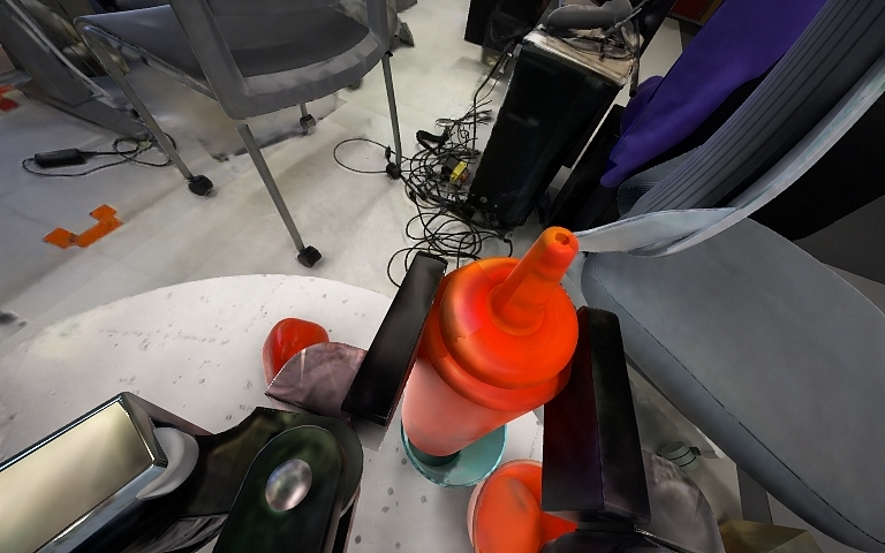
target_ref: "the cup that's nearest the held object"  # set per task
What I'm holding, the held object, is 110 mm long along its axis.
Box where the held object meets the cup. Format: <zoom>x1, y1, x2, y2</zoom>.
<zoom>360, 280, 620, 540</zoom>
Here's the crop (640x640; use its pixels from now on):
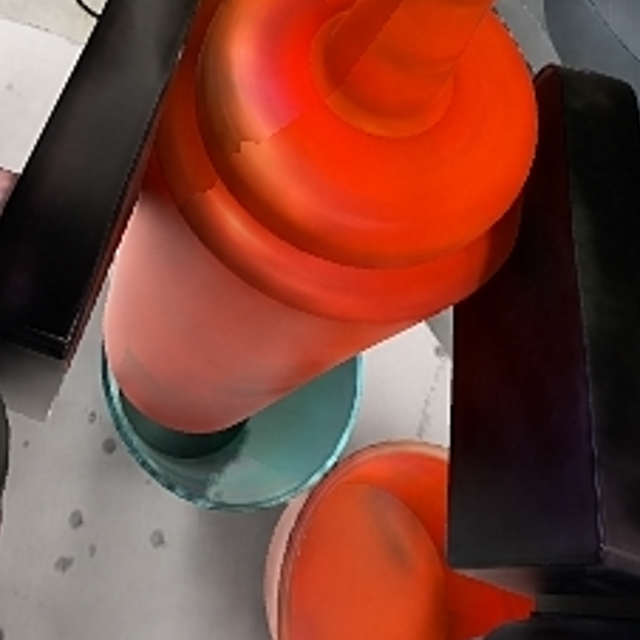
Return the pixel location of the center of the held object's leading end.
(197, 323)
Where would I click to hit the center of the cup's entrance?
(235, 351)
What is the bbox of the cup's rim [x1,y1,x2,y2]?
[108, 226, 356, 502]
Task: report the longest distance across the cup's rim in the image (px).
279
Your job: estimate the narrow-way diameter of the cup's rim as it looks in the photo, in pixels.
246
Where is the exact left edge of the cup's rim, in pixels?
(107, 349)
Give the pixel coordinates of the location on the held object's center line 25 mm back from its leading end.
(223, 300)
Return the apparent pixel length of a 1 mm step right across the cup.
5.4
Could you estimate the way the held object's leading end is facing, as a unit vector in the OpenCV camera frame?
[-0.17, 0.53, 0.83]
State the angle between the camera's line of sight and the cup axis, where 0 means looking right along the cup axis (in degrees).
13
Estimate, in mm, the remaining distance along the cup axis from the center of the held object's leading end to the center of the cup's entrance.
Can't tell exactly from nearly end-on: roughly 0 to 14 mm. A side view would settle it.
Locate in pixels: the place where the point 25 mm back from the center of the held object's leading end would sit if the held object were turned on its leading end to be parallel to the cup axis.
(221, 300)
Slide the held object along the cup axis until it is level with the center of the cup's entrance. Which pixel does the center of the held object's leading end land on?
(195, 325)
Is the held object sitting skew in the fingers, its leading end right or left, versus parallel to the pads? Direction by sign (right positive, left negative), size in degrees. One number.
-3
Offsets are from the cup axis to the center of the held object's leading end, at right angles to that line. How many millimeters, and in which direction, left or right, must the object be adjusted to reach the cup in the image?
7.3 mm, right
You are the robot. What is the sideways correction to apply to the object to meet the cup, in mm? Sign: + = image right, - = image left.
+7.3 mm
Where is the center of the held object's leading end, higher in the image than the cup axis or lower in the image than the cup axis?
higher
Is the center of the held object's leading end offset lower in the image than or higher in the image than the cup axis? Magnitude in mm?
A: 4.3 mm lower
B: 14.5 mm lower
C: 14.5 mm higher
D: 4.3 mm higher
D
